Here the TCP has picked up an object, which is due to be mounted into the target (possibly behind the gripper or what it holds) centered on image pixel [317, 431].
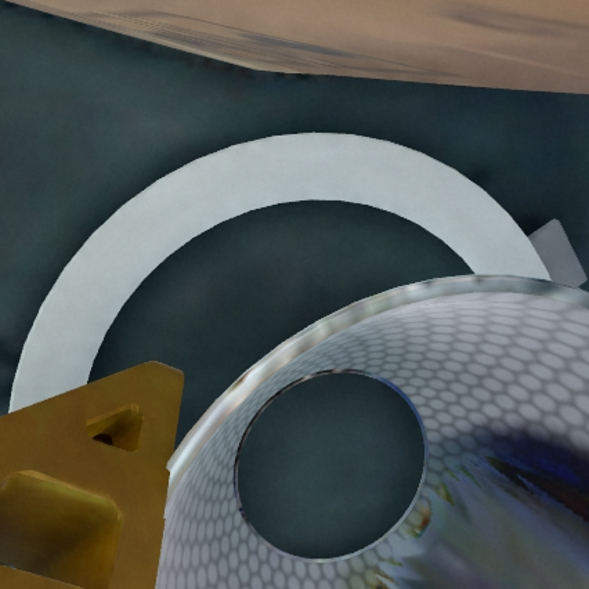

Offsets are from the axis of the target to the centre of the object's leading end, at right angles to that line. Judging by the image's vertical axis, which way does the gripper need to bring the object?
Up

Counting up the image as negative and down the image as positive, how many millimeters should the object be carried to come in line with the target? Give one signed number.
-4 mm
